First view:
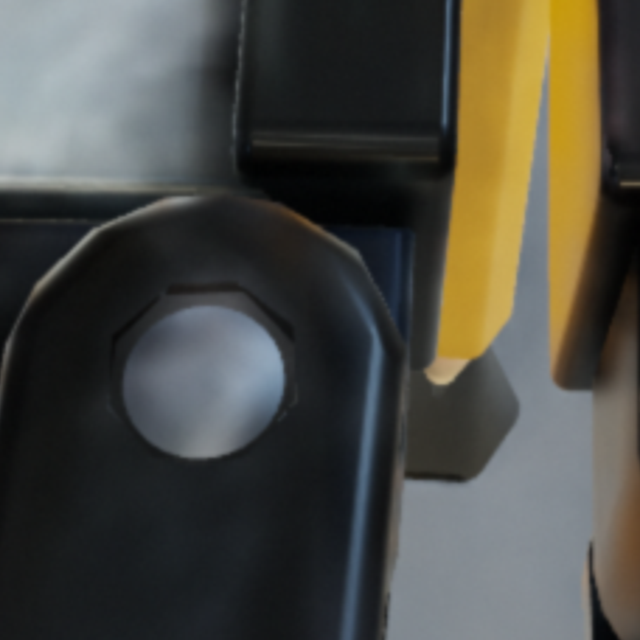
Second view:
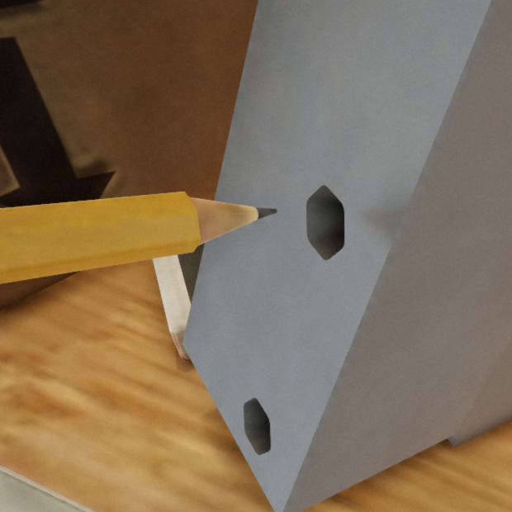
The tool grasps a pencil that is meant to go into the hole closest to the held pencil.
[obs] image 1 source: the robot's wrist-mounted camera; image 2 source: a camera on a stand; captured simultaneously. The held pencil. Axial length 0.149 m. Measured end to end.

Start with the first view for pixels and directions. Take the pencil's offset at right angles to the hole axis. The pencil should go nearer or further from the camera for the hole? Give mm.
Further, 3 mm.
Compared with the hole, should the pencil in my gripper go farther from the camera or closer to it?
It should go farther from the camera.
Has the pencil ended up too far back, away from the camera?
No
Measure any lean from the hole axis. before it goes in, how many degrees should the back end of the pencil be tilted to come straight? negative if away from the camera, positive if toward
+4°
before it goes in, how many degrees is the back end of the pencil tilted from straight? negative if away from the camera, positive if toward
-4°
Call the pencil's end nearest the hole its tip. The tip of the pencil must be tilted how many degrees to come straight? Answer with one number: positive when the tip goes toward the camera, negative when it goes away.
-4°
